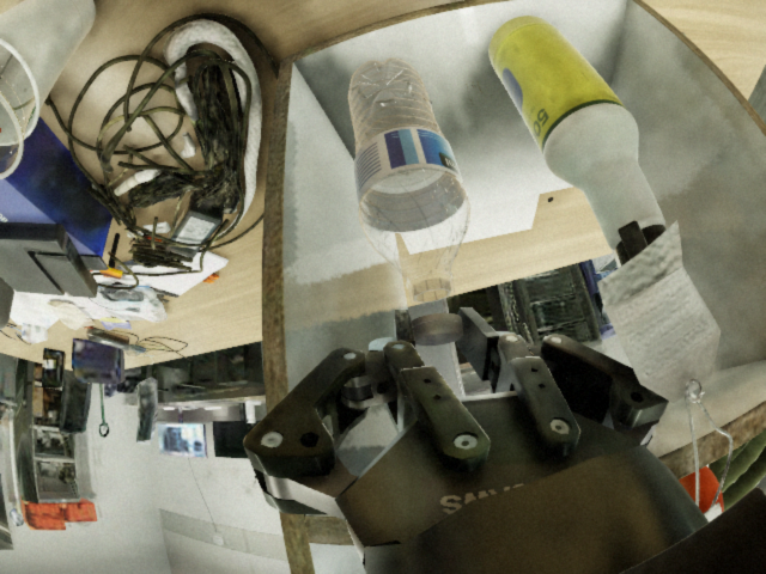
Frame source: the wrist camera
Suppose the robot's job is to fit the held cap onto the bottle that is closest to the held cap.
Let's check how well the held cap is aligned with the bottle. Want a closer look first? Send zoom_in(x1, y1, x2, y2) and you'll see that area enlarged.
zoom_in(380, 260, 500, 380)
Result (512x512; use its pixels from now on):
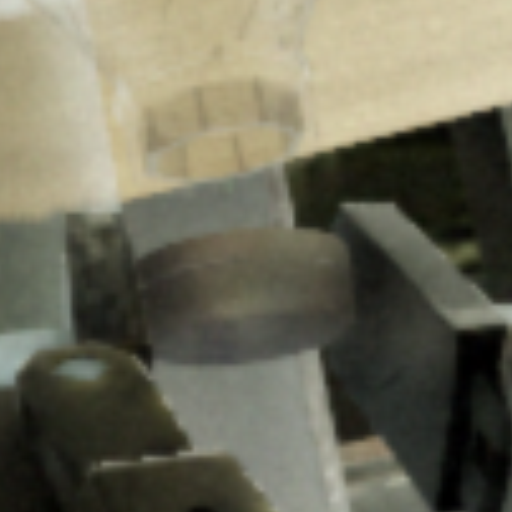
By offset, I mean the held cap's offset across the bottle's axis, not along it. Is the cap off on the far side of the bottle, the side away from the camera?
No
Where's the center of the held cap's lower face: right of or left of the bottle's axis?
left
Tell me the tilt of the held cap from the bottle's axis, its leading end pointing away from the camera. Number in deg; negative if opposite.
+2
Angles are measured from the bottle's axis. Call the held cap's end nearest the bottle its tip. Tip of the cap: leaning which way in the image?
Right
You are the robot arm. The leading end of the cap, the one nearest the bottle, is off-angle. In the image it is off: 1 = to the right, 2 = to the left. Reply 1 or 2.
1
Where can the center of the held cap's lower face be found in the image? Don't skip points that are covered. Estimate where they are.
(236, 263)
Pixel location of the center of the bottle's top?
(224, 155)
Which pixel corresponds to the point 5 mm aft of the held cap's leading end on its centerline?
(241, 304)
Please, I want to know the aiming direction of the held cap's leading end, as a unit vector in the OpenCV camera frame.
[-0.07, -0.92, 0.40]
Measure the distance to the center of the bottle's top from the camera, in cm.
17.8 cm
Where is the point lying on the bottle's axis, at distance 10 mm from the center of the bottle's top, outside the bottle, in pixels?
(239, 230)
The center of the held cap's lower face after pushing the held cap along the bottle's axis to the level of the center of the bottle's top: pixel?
(212, 141)
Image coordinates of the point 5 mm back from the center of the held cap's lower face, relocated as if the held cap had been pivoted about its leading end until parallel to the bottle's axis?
(244, 304)
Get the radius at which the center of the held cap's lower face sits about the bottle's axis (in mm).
6.0 mm
